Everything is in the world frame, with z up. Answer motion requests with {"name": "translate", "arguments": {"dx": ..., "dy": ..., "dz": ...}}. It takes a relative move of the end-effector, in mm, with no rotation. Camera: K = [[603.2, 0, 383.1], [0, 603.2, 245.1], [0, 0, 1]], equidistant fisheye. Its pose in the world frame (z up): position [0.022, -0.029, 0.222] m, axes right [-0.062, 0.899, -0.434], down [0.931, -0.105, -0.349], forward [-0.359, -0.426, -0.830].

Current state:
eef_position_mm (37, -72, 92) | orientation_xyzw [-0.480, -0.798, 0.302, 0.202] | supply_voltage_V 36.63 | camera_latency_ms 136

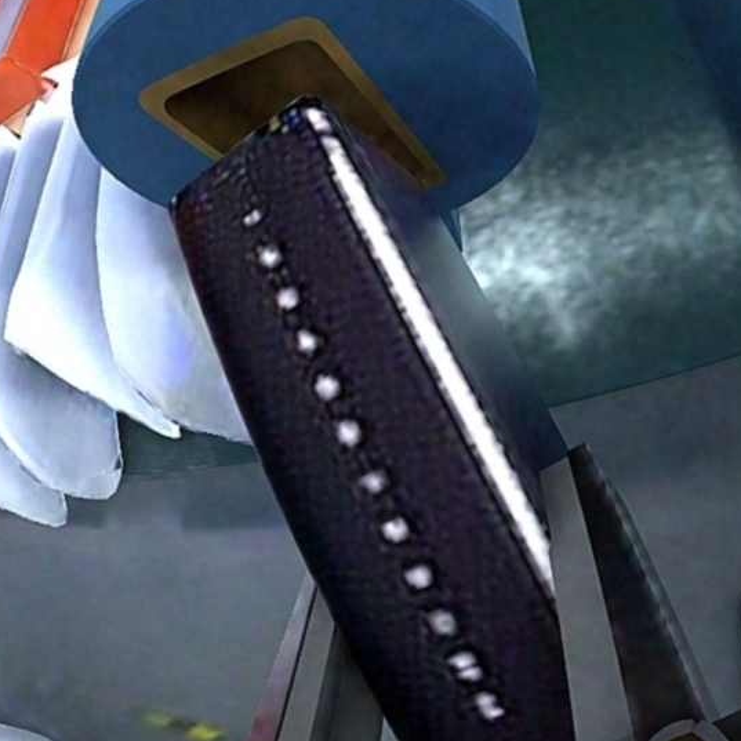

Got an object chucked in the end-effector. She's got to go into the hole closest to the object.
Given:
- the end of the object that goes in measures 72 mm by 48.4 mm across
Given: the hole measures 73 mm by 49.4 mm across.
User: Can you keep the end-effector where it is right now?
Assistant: {"name": "translate", "arguments": {"dx": 0, "dy": 0, "dz": 0}}
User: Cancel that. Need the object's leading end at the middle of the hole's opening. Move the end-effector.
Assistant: {"name": "translate", "arguments": {"dx": -14, "dy": 0, "dz": 3}}
